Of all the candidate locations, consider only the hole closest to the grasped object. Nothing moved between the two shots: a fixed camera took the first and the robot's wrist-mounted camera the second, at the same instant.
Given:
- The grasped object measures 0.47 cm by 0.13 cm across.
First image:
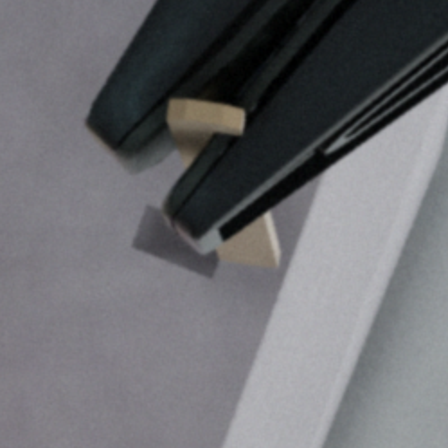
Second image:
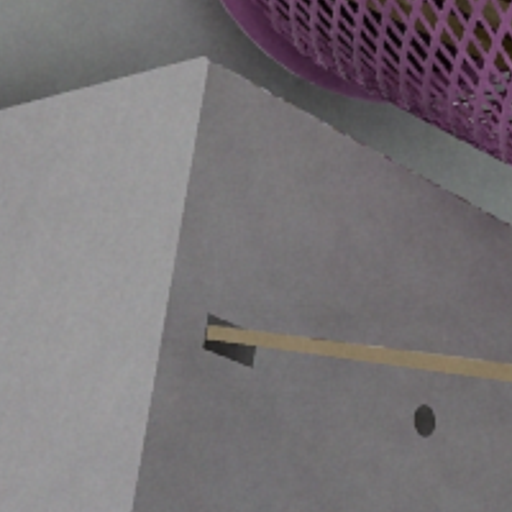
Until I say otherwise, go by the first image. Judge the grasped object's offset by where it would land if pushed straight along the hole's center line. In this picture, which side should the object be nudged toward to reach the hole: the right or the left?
It should be nudged toward the left.
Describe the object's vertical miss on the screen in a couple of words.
Too far down
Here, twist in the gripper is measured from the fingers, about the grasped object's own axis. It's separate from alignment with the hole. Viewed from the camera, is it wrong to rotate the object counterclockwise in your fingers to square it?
Yes
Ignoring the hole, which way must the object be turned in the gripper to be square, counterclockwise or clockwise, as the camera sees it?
It must be turned clockwise in the gripper.
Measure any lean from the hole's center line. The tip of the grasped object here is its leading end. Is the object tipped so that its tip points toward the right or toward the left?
Its tip points toward the left.
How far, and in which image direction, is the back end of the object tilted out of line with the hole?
9° to the right
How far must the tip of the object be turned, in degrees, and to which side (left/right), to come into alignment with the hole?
9 degrees, right
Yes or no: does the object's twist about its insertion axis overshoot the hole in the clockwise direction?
No
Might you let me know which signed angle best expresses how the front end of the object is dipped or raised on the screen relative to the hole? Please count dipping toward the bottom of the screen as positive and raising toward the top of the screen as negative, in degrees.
+9°
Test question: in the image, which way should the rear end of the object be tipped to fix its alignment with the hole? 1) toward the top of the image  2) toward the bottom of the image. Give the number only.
2
